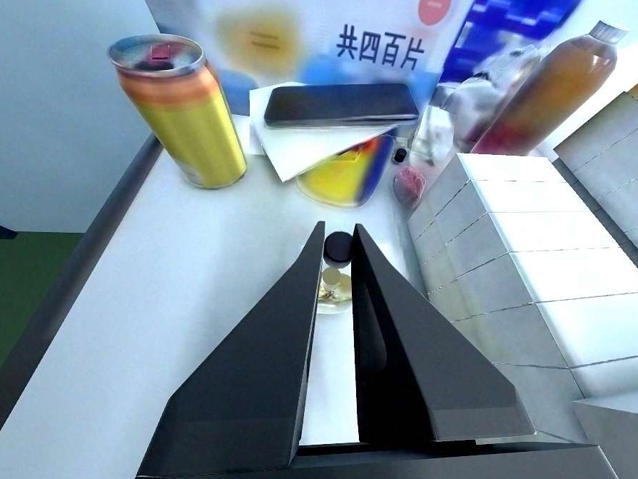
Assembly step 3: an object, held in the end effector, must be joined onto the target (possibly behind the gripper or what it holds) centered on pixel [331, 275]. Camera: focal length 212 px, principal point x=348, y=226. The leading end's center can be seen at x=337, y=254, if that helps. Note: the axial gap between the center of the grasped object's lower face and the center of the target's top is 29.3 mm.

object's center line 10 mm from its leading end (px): x=339, y=248
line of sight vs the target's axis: 18°
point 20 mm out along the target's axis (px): x=334, y=263
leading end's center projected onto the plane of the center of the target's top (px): x=333, y=273
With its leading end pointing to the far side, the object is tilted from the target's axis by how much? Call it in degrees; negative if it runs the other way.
8
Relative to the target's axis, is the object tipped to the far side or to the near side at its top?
near side
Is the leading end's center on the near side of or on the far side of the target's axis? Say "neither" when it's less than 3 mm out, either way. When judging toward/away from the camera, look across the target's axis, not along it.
neither
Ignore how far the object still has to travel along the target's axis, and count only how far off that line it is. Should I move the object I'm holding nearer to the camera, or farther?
I should move it nearer.
